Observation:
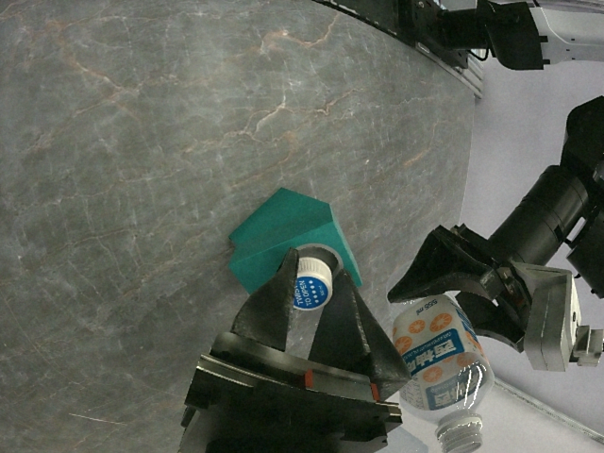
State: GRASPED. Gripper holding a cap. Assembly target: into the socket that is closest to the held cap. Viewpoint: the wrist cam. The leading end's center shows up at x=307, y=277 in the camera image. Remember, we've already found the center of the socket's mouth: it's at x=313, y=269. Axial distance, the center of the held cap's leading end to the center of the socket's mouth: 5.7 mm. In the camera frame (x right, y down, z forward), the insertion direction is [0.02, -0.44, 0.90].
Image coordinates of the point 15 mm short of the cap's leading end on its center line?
x=306, y=292
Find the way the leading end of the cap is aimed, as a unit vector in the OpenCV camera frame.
[0.03, -0.43, 0.90]
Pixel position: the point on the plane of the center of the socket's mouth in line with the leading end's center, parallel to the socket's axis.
x=307, y=272
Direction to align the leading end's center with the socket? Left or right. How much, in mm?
right, 4.1 mm
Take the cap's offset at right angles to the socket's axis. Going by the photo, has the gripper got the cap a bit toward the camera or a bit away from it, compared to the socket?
A bit away from the camera, 2.2 mm.
